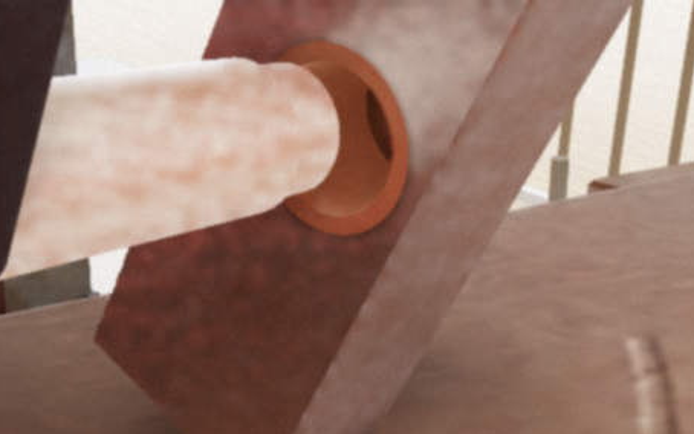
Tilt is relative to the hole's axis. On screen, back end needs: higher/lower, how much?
Lower, 4°

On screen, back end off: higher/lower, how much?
Higher, 4°

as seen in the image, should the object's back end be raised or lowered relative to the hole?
it should be lowered.

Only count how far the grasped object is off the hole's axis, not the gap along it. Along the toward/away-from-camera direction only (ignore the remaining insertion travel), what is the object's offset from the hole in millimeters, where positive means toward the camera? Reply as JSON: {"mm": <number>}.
{"mm": 1.2}

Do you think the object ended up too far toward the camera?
Yes

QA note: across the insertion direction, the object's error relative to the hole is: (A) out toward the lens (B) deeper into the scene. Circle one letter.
A

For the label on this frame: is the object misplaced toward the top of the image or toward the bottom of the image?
Top

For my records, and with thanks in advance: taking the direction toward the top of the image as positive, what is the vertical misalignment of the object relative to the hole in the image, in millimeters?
+3.3 mm

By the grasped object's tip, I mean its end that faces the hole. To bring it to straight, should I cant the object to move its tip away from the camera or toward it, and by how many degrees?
Tip away from the camera, 2°
